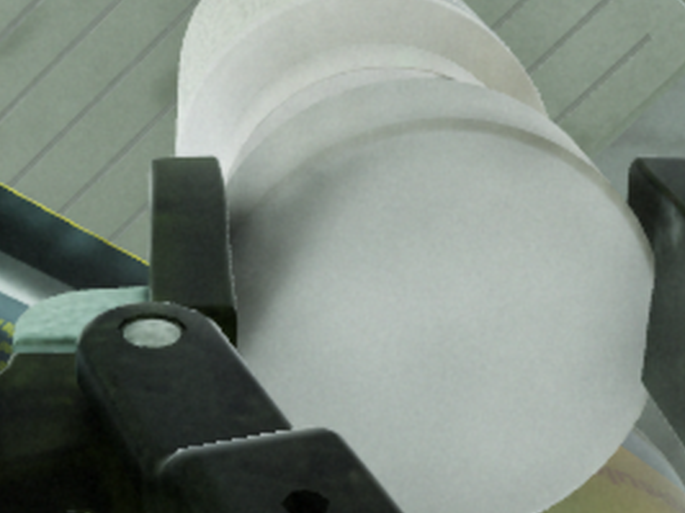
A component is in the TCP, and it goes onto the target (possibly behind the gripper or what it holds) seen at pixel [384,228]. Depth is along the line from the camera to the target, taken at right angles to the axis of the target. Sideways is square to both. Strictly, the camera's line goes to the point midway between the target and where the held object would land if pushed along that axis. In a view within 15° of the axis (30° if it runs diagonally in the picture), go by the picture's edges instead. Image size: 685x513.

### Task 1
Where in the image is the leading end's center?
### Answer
(408, 280)
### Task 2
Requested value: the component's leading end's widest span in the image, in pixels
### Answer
427
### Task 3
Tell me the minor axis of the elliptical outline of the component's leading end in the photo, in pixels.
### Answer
387
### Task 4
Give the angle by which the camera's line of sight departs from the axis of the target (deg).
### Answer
19
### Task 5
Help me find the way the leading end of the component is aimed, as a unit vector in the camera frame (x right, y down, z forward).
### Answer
[0.00, -0.26, 0.97]
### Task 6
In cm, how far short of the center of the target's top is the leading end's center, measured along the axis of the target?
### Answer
1.88 cm
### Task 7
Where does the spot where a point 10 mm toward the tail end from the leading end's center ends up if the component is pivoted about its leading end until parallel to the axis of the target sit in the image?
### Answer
(421, 313)
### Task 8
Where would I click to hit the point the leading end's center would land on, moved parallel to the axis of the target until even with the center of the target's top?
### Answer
(387, 227)
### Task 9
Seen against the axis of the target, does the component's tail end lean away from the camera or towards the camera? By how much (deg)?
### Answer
4 degrees away
